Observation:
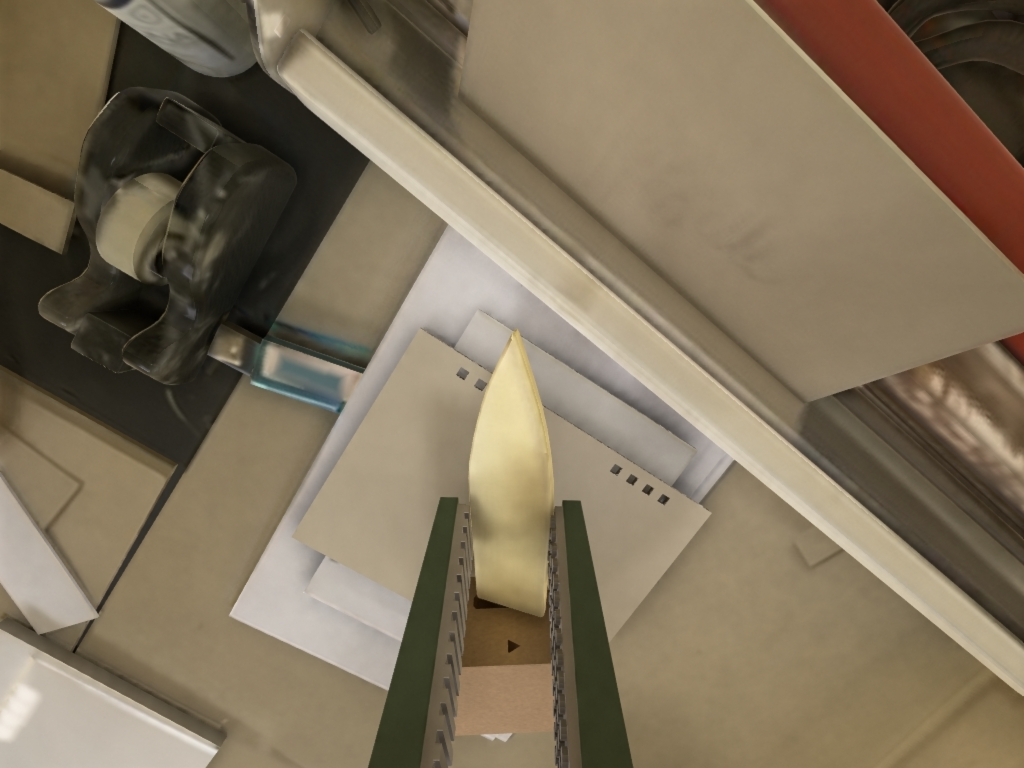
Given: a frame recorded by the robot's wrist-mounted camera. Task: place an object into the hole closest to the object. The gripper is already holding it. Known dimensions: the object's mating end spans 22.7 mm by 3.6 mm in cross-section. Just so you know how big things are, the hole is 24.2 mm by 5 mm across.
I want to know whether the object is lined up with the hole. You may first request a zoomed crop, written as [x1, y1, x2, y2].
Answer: [370, 410, 630, 670]
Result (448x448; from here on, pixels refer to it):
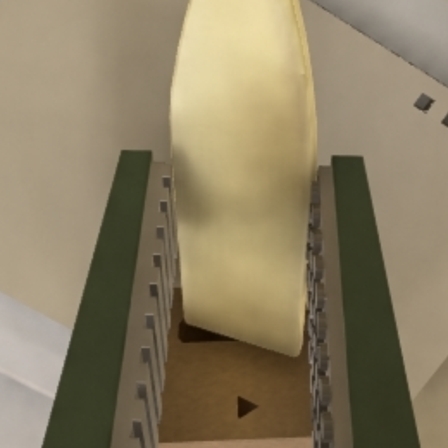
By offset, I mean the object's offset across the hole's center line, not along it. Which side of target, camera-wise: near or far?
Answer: Near.
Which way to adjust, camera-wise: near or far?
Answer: Far.
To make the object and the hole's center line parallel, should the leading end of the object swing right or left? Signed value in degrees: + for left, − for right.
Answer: -1.0
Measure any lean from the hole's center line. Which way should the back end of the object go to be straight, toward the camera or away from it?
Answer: Away from the camera, by 3.5°.
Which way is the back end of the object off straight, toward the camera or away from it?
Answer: Toward the camera, by 3.5°.
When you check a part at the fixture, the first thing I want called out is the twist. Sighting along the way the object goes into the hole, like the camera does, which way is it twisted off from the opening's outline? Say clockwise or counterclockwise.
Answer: clockwise
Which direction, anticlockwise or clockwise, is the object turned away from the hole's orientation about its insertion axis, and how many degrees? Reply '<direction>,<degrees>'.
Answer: clockwise,19.5
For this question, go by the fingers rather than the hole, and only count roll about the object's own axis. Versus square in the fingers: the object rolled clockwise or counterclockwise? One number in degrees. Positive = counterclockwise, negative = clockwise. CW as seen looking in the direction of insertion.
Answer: -16.2
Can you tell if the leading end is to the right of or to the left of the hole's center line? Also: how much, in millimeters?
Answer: 0.0 mm
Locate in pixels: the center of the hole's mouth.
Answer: (242, 328)
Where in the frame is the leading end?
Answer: (242, 334)
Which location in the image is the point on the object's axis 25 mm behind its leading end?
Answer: (242, 250)
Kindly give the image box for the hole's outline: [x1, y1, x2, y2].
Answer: [177, 314, 307, 343]
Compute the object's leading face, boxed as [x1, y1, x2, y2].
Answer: [182, 308, 303, 360]
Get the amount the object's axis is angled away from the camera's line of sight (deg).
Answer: 30.9 degrees
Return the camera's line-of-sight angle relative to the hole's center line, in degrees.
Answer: 34.7 degrees
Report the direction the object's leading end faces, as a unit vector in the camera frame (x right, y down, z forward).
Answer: [0.00, 0.83, 0.56]
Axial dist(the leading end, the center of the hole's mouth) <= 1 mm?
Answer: yes
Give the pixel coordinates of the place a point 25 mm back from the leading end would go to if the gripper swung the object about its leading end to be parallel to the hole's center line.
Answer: (240, 243)
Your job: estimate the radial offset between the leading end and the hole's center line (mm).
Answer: 1.6 mm
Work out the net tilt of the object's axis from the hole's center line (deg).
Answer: 3.6 degrees
